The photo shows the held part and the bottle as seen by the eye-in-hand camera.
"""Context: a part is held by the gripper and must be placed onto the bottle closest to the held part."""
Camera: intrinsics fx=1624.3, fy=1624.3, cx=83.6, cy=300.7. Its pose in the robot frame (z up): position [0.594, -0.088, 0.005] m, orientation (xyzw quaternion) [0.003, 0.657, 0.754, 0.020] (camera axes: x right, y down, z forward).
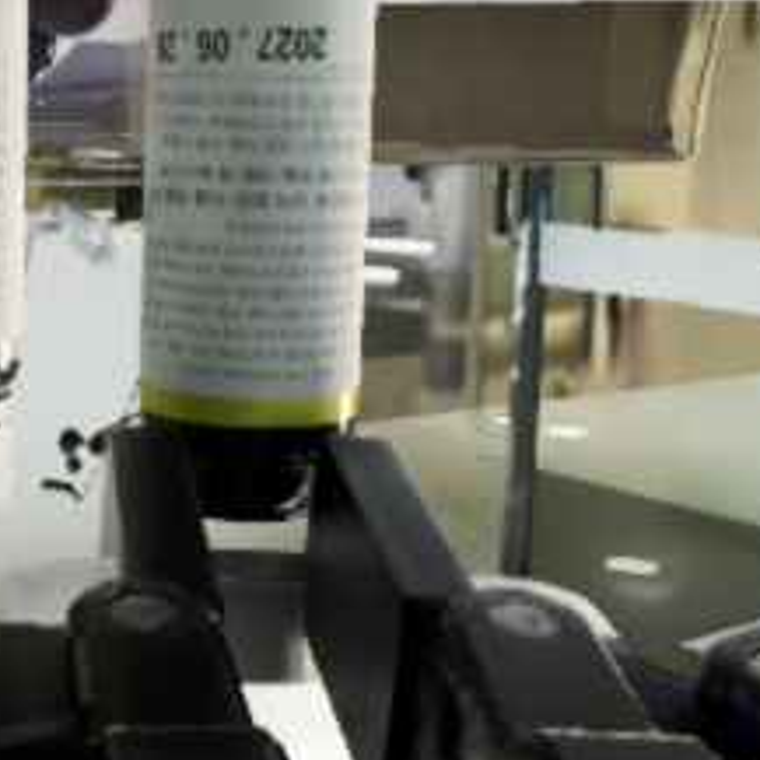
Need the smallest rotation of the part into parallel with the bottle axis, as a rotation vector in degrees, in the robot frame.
[-17, 0, 0]

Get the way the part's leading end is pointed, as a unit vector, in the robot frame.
[-0.01, 0.30, -0.96]

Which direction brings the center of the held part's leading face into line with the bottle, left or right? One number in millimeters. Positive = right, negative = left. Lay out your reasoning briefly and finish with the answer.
Leading end at [225, 550], bottle at [243, 503]
Gap along the axis ≈ 5.3 mm
Pushed straight on, it lands at [227, 503]
Its miss has a component of 16.1 px left
Scale that way ≈ 9.14 px/mm
Offset = 16.1 / 9.14 = 1.8 mm
Answer: 1.8

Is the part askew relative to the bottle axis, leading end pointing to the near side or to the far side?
far side

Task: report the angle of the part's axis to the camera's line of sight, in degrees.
89

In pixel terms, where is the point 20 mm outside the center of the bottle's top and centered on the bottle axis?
[237, 677]

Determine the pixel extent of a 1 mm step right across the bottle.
9.1

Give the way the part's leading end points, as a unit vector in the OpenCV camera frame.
[0.04, -0.99, 0.16]

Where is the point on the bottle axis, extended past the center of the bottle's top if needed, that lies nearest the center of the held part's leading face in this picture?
[241, 550]

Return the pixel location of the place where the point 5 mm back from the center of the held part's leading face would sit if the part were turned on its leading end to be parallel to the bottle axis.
[224, 594]
